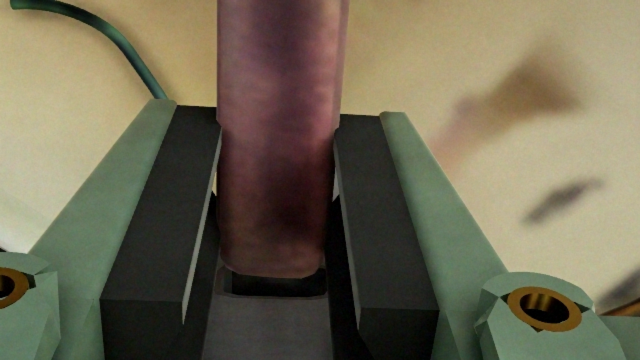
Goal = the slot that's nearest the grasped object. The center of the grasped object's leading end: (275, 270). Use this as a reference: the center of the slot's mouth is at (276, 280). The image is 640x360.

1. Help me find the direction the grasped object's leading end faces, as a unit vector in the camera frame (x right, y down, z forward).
[-0.06, 0.90, 0.44]

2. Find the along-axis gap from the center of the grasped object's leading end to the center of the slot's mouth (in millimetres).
3.9

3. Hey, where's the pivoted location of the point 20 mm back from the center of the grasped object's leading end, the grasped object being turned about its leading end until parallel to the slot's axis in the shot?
(279, 163)

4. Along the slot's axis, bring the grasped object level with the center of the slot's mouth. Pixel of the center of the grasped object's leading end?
(274, 288)

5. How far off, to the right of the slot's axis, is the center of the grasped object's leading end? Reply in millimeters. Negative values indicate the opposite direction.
-0.3

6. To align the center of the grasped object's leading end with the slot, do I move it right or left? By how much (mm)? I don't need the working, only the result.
0.3 mm right

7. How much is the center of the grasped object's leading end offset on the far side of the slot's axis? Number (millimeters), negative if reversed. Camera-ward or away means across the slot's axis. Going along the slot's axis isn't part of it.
-2.6

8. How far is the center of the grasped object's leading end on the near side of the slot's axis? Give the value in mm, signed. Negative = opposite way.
2.6
